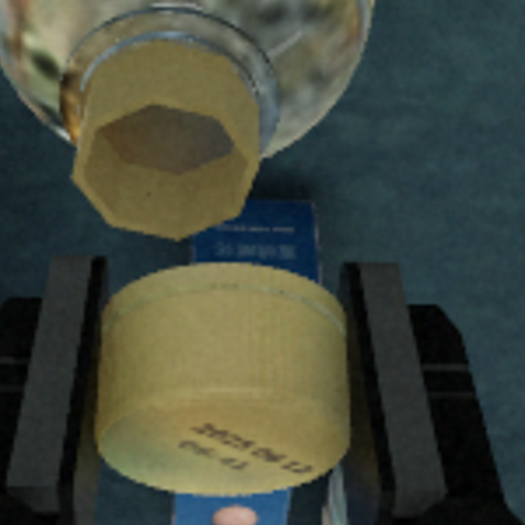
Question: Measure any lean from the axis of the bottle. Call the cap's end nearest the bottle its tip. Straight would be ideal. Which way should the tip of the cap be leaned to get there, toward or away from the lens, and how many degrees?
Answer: Away from the lens, 14.7°
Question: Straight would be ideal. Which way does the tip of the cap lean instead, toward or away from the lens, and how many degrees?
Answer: Toward the lens, 14.7°
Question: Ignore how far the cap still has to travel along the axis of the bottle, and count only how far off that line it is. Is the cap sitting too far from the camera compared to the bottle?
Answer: Yes
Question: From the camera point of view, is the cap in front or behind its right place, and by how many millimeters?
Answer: Behind, 9 mm
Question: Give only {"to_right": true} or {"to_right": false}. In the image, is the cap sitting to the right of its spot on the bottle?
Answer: {"to_right": true}
